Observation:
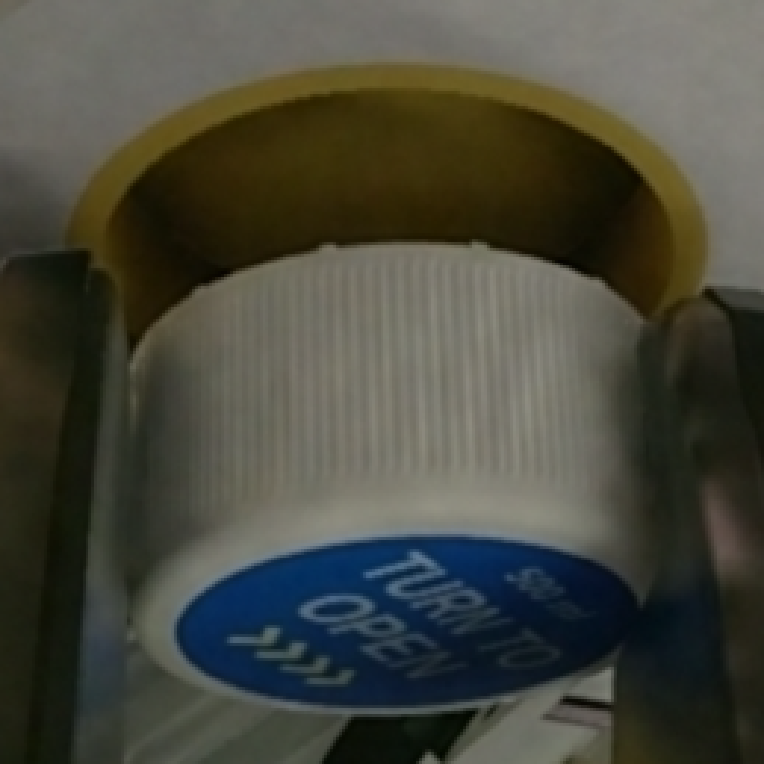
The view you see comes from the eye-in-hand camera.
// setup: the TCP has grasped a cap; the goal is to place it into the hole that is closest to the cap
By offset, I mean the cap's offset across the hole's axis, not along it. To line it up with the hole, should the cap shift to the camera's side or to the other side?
the camera's side
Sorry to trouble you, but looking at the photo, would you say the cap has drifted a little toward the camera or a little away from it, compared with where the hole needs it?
away
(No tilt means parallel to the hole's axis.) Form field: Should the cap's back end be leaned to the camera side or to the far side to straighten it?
The back end should be leaned 3° to the camera side.
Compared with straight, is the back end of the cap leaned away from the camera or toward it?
Away from the camera
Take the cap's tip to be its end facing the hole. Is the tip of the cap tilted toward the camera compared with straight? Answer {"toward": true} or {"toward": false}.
{"toward": true}
